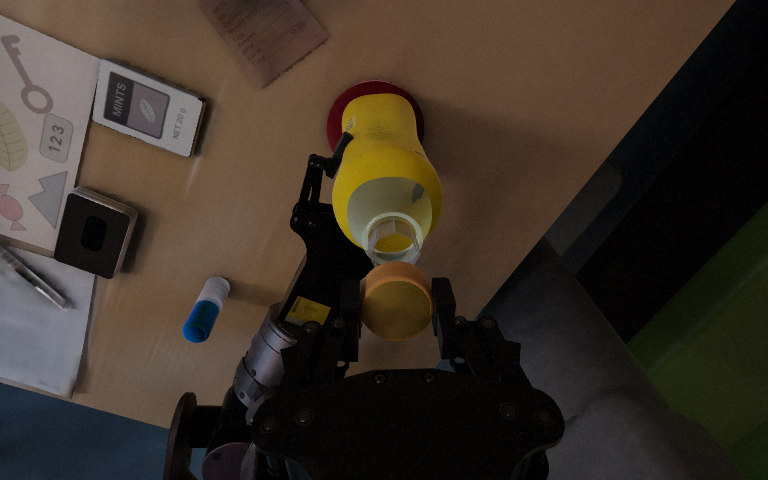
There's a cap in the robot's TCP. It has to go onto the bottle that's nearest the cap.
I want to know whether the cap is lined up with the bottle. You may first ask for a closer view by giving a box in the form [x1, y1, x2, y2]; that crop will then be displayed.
[290, 190, 460, 360]
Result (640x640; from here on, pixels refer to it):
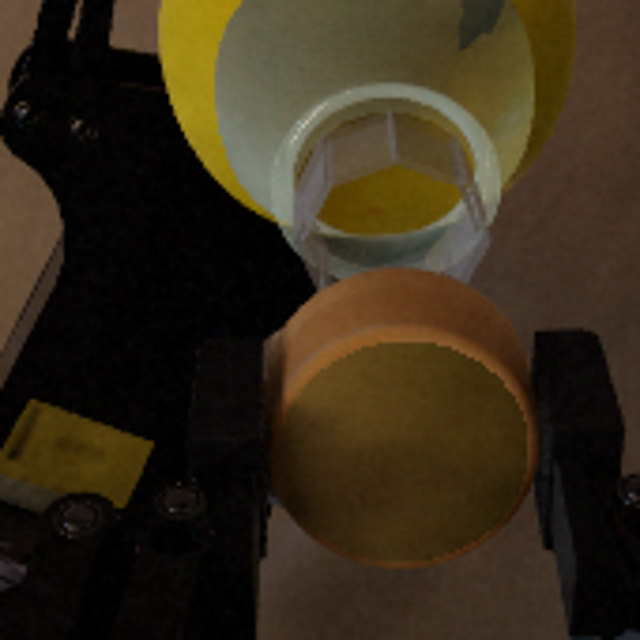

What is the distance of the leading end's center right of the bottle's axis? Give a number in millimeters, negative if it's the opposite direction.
-1.8

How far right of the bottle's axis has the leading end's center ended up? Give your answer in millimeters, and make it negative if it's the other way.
-1.8

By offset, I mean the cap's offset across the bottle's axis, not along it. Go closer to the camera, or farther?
Closer.

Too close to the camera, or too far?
Too far.

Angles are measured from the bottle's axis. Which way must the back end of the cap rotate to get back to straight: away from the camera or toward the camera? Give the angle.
Away from the camera, 11°

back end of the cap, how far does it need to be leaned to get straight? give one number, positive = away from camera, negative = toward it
+11°

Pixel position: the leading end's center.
[397, 388]

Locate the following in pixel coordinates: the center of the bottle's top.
[393, 241]

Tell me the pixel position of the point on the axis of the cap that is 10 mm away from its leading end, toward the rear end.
[401, 427]

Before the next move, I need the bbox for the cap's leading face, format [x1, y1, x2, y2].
[265, 265, 528, 503]

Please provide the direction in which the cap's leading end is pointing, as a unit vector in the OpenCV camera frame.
[-0.02, -0.34, 0.94]

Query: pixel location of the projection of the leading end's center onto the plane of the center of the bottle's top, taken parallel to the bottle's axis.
[383, 268]

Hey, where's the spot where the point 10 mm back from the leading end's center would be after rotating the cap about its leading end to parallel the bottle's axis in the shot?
[403, 441]

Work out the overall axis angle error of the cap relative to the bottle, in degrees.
11
